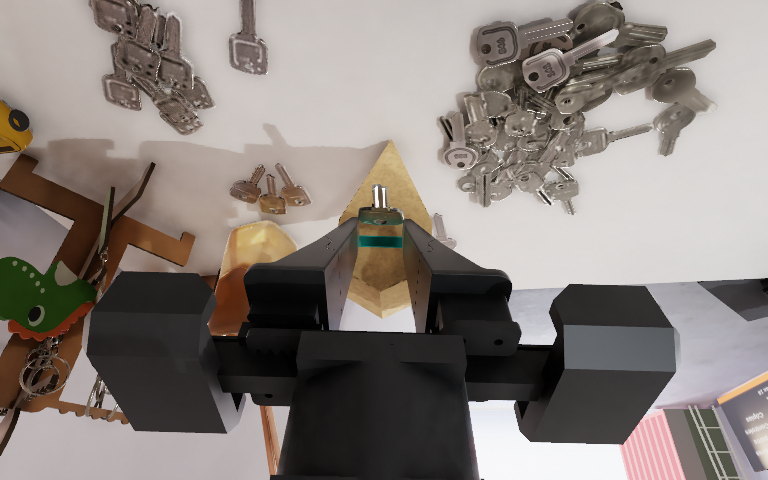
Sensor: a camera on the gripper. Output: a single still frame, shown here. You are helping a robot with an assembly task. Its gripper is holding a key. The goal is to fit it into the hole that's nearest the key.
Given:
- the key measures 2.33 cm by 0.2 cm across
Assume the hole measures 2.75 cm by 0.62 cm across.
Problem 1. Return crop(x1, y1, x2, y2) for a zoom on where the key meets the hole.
crop(300, 100, 480, 280)
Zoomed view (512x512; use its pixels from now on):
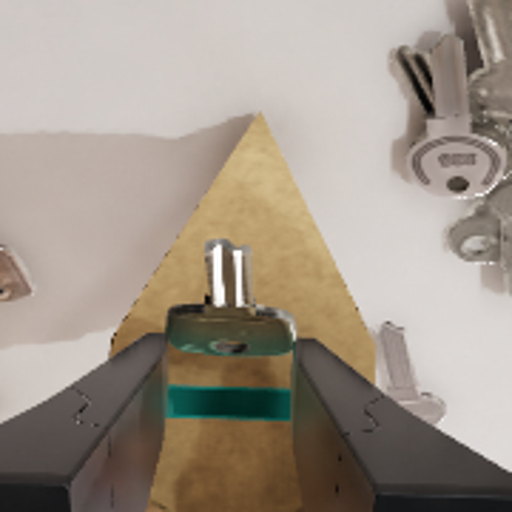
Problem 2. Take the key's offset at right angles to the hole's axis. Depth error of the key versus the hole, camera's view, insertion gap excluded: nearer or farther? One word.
farther
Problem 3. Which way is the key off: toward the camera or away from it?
Away from the camera, 2.1 mm.
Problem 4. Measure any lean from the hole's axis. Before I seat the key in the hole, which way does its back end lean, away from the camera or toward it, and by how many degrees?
Toward the camera, by 16 degrees.
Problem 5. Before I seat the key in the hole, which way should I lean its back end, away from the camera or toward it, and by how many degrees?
Away from the camera, by 16 degrees.
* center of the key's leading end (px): [232, 352]
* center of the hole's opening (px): [237, 403]
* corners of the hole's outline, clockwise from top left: [168, 387], [309, 392], [308, 418], [165, 414]
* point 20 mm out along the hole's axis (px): [232, 340]
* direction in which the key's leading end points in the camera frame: [0.02, 0.31, 0.95]
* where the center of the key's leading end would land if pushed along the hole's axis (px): [235, 394]
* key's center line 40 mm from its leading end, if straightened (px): [220, 201]
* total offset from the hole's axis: 2.1 mm
